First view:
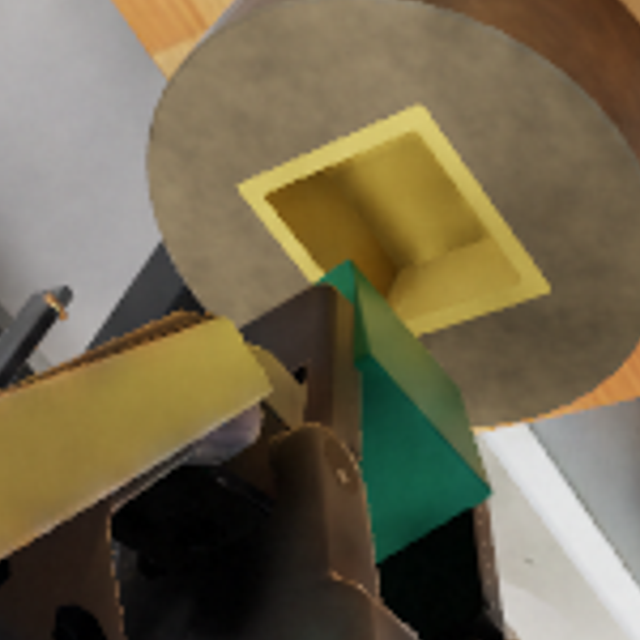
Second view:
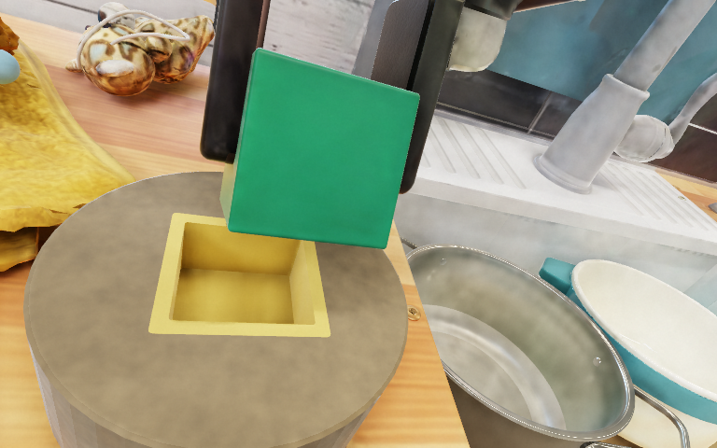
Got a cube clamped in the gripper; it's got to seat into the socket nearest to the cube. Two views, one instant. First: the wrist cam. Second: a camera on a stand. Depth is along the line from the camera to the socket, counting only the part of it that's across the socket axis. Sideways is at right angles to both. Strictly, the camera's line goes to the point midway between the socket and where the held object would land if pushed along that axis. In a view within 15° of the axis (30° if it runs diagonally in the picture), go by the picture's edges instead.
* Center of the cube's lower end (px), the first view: (328, 377)
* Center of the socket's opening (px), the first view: (391, 238)
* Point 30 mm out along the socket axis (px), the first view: (330, 364)
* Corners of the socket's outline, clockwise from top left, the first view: (261, 194), (415, 128), (525, 281), (370, 333)
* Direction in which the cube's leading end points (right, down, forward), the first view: [-0.14, -0.30, 0.94]
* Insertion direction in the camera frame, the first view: [0.27, -0.51, 0.81]
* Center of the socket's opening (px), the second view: (246, 270)
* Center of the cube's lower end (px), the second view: (295, 223)
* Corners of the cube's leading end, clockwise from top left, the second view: (219, 201), (339, 218), (387, 250), (227, 232)
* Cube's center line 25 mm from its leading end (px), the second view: (318, 101)
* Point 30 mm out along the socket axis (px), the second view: (269, 170)
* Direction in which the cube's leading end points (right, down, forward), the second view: [-0.20, 0.97, 0.16]
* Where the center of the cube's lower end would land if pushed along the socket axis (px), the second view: (273, 296)
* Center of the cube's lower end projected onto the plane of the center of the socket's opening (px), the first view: (375, 281)

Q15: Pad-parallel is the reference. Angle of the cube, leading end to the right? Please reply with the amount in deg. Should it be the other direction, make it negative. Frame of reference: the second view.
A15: 0.2

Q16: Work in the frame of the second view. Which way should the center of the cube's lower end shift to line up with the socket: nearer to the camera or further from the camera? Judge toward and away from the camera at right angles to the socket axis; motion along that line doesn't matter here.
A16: Further

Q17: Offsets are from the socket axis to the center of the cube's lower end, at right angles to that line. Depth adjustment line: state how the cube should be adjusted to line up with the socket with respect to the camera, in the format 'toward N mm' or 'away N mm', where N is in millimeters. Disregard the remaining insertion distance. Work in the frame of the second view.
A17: away 6.5 mm

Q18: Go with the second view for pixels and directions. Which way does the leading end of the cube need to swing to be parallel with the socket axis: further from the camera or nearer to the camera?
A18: Further

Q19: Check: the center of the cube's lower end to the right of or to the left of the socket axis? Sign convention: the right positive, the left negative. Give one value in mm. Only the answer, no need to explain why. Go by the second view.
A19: 7.9

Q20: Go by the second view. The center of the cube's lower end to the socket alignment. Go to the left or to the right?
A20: Left
